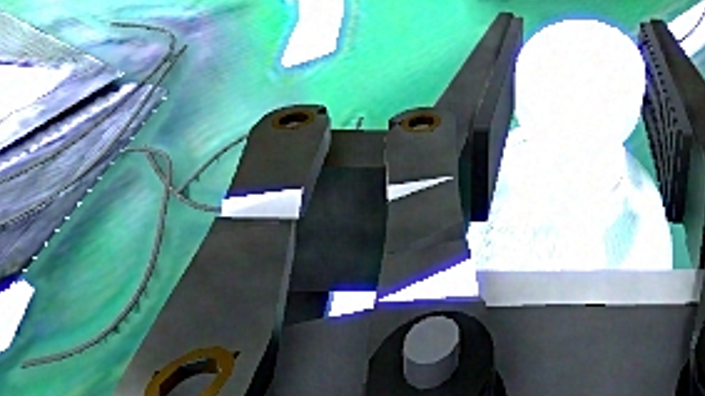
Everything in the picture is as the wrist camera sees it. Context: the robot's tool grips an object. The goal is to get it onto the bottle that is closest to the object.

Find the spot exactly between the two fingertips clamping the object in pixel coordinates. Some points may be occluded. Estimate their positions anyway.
(580, 50)
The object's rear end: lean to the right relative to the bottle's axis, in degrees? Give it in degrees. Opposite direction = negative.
-1
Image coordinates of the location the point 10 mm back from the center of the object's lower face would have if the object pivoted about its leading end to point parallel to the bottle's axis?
(581, 76)
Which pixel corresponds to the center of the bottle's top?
(578, 156)
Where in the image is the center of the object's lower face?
(578, 100)
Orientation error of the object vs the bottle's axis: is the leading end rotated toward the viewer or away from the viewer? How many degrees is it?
Away, 11°
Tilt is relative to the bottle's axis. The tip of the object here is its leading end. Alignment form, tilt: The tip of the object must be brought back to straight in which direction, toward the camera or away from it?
The tip must be brought back 11° toward the camera.
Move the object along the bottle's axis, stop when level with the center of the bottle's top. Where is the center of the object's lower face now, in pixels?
(571, 154)
